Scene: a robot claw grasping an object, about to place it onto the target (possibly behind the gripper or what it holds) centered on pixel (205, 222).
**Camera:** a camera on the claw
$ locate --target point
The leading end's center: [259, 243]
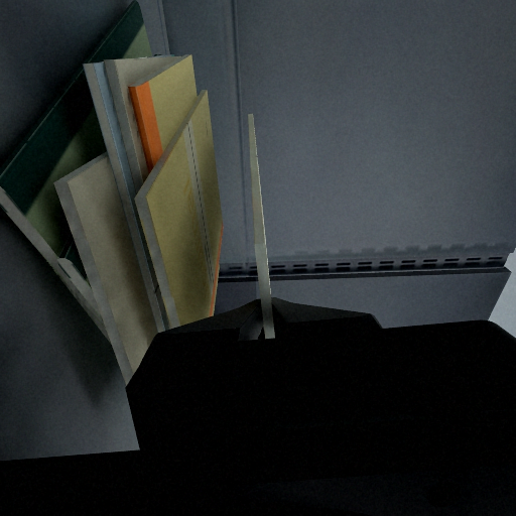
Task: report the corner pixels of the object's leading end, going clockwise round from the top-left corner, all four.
[247, 114], [261, 243], [274, 416], [254, 244]
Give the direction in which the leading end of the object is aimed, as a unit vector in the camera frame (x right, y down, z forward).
[-1.00, 0.09, 0.03]
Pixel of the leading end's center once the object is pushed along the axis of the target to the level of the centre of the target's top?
[208, 245]
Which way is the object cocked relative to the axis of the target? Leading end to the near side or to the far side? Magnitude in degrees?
far side, 1°
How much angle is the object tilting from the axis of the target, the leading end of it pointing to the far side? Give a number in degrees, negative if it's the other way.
1
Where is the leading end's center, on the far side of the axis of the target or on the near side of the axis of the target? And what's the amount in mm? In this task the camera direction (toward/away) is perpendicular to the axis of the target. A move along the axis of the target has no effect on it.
Unclear from this view: probably between 2.0 mm to the far side and 15.0 mm to the far side. A closer look or another angle would help.
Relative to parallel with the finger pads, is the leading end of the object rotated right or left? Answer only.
left
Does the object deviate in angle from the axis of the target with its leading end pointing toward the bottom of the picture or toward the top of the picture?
down
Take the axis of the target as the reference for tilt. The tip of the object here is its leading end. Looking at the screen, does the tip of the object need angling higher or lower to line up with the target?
Higher
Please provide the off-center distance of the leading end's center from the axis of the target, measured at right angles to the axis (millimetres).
15.9 mm
